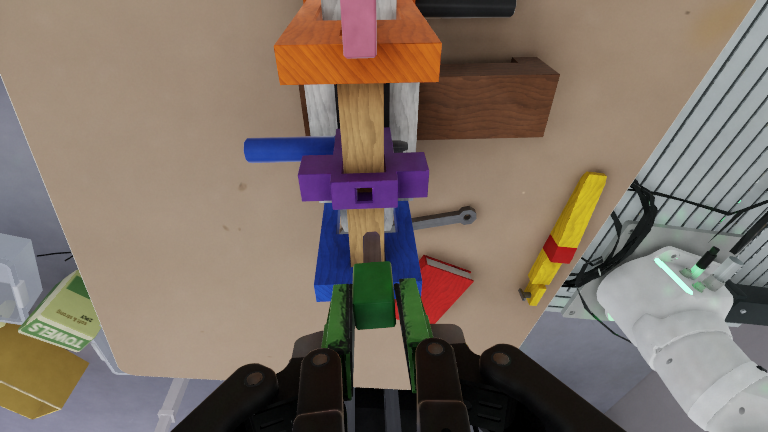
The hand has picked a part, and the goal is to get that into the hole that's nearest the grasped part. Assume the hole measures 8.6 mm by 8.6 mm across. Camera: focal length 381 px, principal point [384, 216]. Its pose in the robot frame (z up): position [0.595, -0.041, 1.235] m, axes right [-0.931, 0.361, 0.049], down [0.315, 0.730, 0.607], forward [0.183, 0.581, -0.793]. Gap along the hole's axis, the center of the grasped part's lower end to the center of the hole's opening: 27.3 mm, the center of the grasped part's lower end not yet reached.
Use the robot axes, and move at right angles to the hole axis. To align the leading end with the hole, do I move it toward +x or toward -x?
+x
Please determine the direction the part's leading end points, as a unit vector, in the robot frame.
[0.02, 0.06, -1.00]
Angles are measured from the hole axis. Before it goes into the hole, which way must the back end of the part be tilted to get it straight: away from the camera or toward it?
The back end must be tilted 4° away from the camera.
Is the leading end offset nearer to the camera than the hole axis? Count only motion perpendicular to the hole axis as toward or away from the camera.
No
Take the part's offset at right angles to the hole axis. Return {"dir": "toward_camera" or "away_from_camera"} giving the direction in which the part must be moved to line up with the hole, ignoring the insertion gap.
{"dir": "toward_camera"}
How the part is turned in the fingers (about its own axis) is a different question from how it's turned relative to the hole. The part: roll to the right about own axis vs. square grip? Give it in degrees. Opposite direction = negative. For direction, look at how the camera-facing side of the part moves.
-2
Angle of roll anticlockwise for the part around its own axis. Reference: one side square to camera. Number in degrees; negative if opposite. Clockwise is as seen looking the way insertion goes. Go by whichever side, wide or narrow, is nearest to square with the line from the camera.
+3
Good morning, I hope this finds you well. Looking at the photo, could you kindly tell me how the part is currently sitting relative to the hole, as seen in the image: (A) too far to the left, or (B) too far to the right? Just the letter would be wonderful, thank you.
B
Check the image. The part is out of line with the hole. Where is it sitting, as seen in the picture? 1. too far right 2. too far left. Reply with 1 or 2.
1
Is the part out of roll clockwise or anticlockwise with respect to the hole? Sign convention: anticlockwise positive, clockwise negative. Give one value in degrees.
+3
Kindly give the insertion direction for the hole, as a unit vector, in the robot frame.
[0.00, 0.00, -1.00]
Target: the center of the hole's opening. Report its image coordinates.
[364, 195]
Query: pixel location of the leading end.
[371, 235]
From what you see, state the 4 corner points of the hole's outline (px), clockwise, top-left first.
[355, 188], [373, 188], [373, 202], [356, 202]
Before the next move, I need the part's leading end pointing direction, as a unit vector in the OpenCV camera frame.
[-0.05, -0.55, 0.83]
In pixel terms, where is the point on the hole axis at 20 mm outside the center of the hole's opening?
[365, 218]
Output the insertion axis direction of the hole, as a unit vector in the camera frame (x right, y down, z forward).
[-0.05, -0.61, 0.79]
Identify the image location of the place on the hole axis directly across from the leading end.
[365, 227]
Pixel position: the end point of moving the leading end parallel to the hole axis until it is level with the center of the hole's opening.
[370, 203]
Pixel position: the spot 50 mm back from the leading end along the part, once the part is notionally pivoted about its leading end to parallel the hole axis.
[374, 318]
